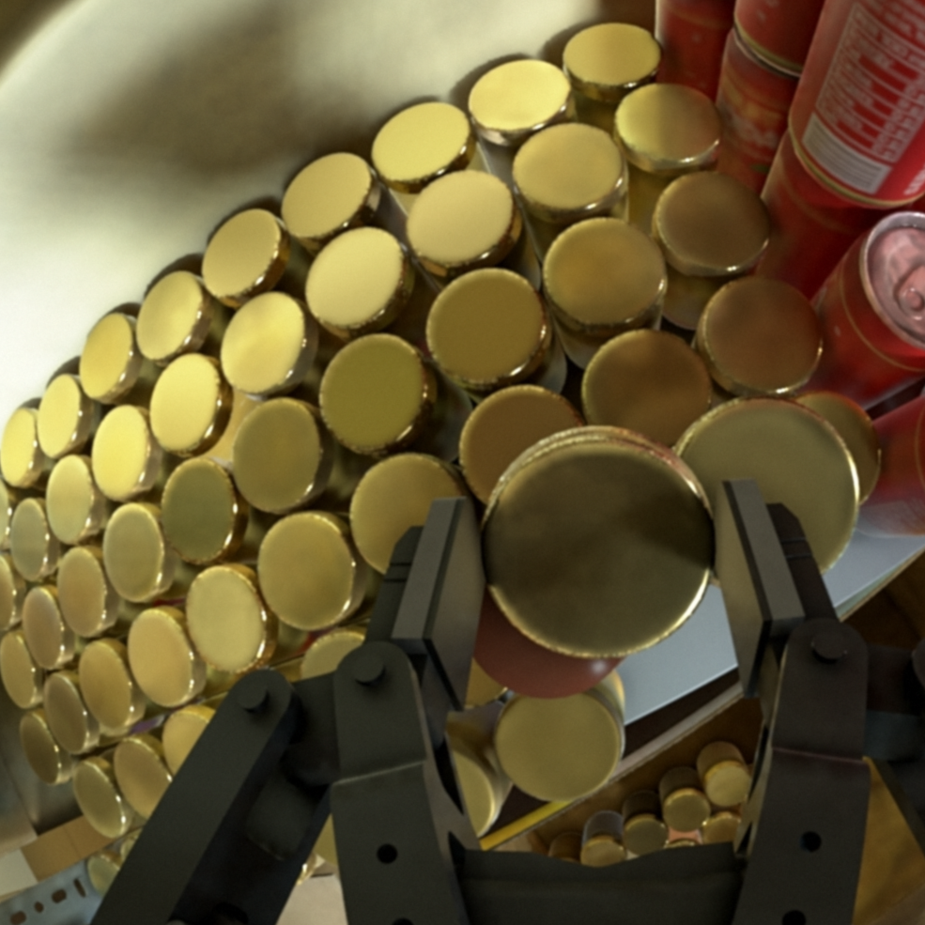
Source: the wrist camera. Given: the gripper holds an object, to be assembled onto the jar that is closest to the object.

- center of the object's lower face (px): (598, 540)
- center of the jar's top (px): (544, 614)
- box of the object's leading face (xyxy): [485, 426, 712, 641]
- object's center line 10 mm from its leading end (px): (598, 555)
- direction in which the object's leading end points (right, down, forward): [0.05, -0.20, 0.98]

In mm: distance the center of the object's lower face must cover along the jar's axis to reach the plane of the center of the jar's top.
Hard to tell when looking along the axis: probably 3 to 18 mm. A side view would settle it.
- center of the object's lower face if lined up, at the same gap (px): (537, 621)
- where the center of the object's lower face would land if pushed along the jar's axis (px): (600, 539)

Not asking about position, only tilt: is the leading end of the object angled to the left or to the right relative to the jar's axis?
left

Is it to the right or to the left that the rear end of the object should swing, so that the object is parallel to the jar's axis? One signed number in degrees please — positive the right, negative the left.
-2

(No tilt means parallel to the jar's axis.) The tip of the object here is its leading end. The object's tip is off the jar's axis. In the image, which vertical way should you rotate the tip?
Down

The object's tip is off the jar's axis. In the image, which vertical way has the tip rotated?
Up

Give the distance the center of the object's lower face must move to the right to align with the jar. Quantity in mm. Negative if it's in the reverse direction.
-13.6

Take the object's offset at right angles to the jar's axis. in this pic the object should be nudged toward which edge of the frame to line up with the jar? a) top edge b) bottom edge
b

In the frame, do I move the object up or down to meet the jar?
down
